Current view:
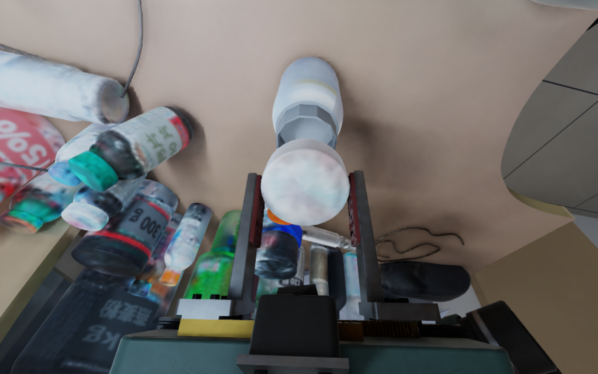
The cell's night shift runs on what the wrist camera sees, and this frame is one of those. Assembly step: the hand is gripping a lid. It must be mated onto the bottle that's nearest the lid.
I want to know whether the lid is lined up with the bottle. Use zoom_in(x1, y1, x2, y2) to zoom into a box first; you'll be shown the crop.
zoom_in(220, 90, 360, 230)
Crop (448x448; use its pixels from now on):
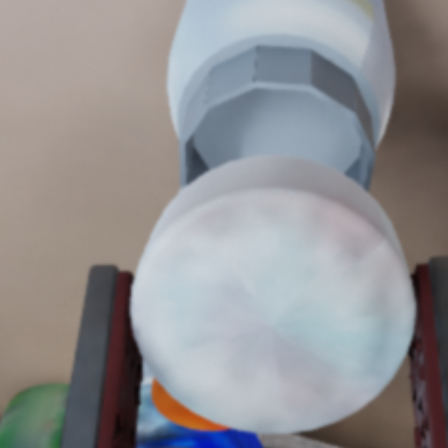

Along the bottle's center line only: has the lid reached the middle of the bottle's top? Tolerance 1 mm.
No

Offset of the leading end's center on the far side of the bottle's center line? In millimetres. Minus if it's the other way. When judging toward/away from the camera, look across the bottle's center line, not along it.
3

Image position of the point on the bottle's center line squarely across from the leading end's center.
[269, 264]

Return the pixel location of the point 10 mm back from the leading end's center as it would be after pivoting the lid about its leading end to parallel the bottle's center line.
[271, 311]

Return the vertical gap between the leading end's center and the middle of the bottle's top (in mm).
32 mm

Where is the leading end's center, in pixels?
[273, 275]

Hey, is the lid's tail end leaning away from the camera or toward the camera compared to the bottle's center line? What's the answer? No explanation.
Toward

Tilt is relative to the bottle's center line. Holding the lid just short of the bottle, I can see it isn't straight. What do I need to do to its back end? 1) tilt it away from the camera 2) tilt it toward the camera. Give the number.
1

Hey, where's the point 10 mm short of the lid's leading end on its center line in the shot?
[272, 299]

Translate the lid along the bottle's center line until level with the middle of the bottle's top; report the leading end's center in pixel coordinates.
[278, 182]

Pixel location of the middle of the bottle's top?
[275, 171]
